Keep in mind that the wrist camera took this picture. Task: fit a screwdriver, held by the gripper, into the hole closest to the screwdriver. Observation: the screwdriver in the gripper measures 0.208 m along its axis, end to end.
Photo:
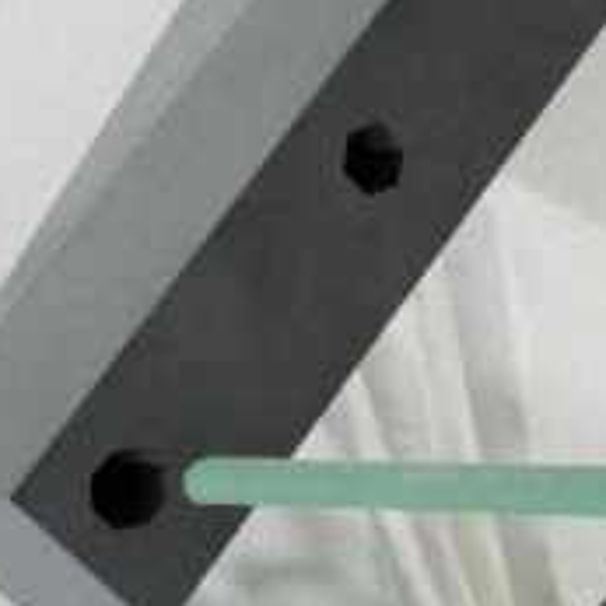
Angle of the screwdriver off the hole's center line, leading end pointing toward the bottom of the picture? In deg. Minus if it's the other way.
+0.9

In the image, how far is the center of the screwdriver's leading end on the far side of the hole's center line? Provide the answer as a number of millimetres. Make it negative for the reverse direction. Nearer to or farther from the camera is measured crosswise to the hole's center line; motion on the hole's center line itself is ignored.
+1

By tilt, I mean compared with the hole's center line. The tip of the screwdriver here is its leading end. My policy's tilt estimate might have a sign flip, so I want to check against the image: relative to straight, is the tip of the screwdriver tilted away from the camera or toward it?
The tip is tilted away from the camera.

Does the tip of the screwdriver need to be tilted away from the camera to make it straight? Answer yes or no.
no

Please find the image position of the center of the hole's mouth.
(129, 487)

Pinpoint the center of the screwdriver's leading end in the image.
(204, 479)

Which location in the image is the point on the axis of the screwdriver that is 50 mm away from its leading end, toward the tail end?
(397, 487)

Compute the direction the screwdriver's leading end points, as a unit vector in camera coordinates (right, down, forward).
[-0.37, -0.02, 0.93]

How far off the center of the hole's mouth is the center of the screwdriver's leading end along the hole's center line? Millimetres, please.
17 mm

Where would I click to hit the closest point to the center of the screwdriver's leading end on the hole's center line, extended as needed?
(199, 494)

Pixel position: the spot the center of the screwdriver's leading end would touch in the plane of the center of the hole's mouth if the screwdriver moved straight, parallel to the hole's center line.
(134, 473)
